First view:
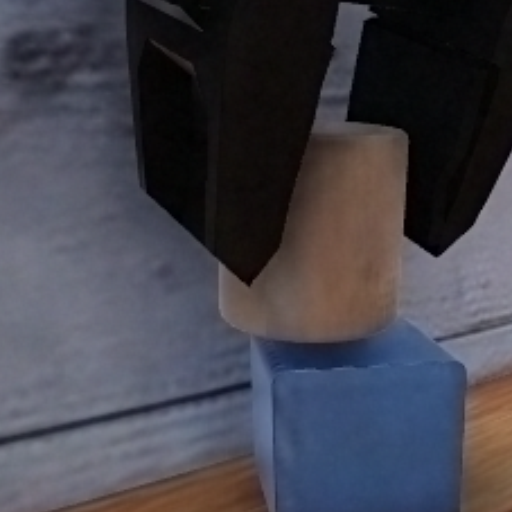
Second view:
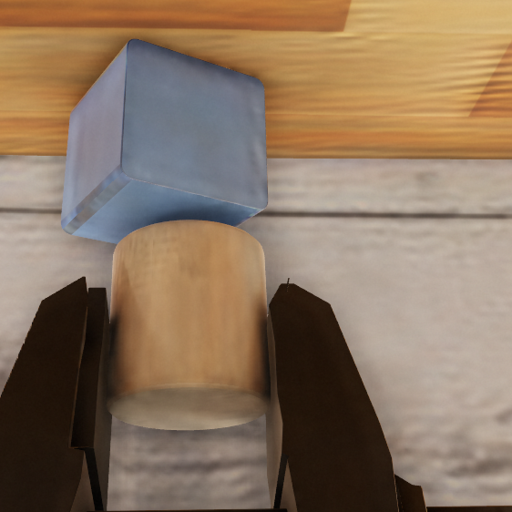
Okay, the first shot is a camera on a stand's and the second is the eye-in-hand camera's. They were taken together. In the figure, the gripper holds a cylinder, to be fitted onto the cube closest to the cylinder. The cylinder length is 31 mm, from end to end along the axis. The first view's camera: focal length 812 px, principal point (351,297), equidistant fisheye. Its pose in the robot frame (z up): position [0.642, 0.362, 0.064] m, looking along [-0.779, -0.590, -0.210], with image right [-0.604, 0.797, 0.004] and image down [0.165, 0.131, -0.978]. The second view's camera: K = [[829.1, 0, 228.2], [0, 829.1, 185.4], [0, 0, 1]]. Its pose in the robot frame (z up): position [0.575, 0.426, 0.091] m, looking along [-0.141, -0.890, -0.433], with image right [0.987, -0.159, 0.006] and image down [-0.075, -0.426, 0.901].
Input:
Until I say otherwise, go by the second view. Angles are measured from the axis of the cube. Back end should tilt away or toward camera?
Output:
away
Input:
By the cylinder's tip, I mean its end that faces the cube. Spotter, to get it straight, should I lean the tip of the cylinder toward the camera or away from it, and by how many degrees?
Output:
Toward the camera, 4.7°
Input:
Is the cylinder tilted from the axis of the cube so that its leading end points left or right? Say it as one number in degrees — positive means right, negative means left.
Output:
-0.7
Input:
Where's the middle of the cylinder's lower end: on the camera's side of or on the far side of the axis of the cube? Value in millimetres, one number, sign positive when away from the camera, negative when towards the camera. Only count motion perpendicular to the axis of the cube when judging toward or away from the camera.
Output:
4.2
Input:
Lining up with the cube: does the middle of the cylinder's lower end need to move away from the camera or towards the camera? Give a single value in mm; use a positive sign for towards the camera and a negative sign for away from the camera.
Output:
4.2
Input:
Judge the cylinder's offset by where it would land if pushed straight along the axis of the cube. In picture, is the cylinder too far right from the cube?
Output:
Yes
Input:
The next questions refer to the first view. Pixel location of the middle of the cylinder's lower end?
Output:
(308,315)
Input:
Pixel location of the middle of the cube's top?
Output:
(350,340)
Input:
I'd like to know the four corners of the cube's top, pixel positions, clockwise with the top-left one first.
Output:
(251,324), (410,316), (466,359), (273,372)
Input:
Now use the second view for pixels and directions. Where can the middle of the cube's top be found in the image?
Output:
(161,222)
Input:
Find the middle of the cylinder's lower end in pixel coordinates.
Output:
(189,252)
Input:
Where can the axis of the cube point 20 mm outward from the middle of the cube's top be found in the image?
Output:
(158,325)
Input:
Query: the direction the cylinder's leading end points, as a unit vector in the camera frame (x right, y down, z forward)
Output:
[-0.02, -0.86, 0.50]
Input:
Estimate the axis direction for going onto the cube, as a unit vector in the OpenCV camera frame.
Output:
[-0.01, -0.90, 0.43]
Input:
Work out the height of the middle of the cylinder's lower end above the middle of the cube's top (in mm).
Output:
4.3 mm
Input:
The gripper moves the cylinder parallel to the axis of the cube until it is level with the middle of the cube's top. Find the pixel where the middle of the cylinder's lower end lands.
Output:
(189,231)
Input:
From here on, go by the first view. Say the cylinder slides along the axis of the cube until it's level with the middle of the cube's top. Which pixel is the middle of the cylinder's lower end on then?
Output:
(308,340)
